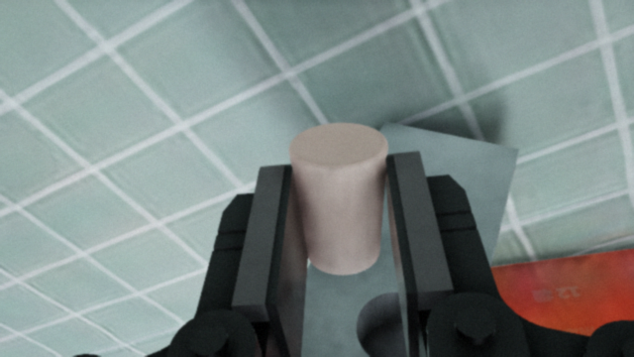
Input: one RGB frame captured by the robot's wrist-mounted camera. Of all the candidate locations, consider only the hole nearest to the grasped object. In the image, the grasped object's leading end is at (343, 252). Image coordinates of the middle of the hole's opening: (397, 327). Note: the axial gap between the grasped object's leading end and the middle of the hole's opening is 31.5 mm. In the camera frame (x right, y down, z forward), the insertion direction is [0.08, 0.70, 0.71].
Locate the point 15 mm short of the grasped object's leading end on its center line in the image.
(340, 194)

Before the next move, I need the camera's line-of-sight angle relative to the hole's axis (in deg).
29

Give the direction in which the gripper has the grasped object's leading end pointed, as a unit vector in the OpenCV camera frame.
[0.06, 0.86, 0.51]

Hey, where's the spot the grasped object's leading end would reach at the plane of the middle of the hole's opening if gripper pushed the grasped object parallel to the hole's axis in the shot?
(348, 325)

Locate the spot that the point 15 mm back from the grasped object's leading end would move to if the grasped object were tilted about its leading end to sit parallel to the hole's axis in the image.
(340, 206)

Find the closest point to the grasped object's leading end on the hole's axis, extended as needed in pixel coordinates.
(402, 254)

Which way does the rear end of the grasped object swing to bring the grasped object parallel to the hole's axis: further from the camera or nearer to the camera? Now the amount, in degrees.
14 degrees nearer

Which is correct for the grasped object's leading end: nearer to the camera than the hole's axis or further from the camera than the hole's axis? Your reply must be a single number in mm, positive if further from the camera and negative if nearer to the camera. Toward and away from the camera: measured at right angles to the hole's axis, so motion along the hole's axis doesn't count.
0.5

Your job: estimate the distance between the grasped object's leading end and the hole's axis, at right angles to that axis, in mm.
12.7
